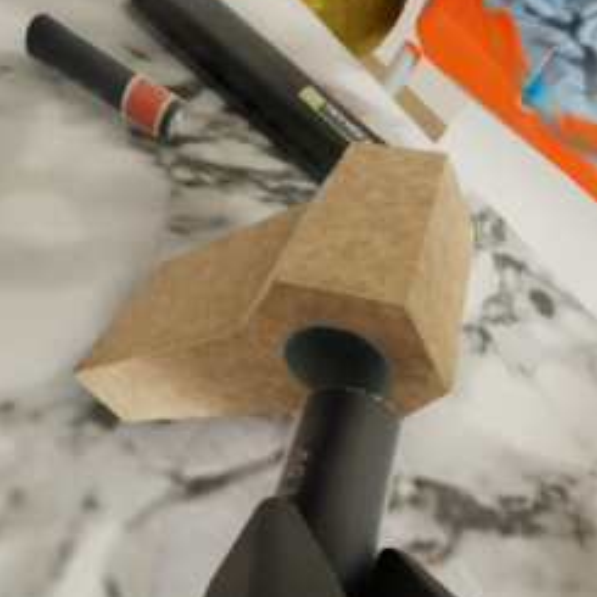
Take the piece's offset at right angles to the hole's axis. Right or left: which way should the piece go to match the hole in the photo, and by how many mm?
Left, 4.5 mm
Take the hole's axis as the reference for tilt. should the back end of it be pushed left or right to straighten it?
left
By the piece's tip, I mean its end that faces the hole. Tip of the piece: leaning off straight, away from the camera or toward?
Toward
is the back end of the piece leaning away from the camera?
yes
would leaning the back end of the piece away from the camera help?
no
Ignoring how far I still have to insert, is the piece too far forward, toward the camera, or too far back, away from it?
It's too far back.
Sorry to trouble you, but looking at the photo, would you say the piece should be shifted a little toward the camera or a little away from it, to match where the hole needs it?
toward
